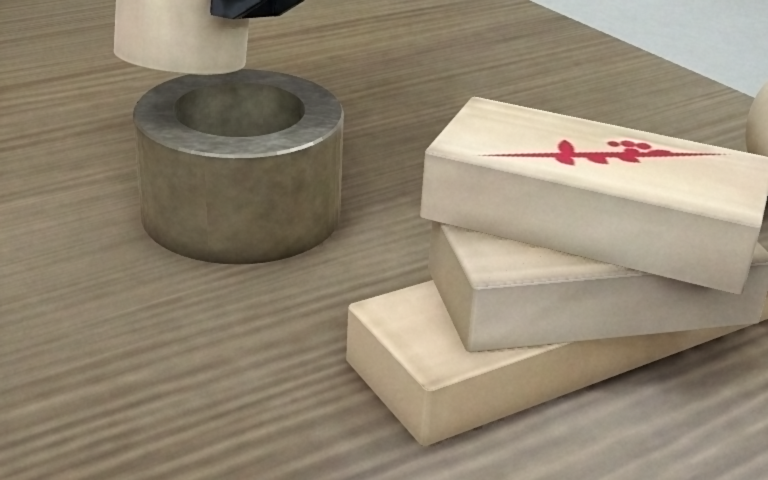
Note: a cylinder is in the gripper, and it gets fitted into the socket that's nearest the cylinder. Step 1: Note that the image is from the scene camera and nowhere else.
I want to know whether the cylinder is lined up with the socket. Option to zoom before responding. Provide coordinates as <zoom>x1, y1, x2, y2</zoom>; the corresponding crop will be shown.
<zoom>40, 0, 430, 390</zoom>
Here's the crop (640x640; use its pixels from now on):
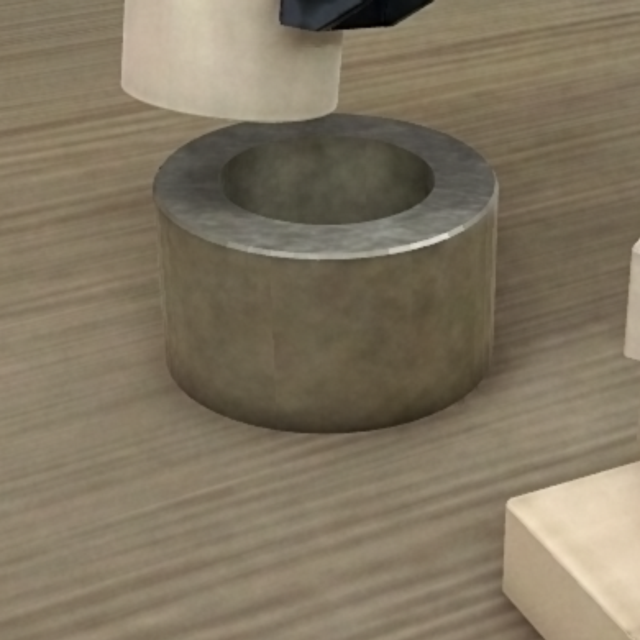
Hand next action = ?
Swing the cylinder's back end 6° left and 9° towards the camera, pivoting on its leading end. Move the cylinder 13.0 mm right. Then guide it straight in.
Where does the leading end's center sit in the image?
[230, 95]
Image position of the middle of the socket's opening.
[327, 177]
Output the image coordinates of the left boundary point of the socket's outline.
[218, 179]
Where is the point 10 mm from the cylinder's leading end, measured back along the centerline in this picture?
[235, 22]
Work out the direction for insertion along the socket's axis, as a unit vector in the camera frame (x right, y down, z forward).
[-0.05, 0.85, 0.52]
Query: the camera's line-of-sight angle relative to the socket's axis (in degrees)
66°
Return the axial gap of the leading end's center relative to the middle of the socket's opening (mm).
12.4 mm
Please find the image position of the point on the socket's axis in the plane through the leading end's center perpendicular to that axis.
[325, 95]
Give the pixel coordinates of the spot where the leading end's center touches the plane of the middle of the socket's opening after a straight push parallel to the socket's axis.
[234, 178]
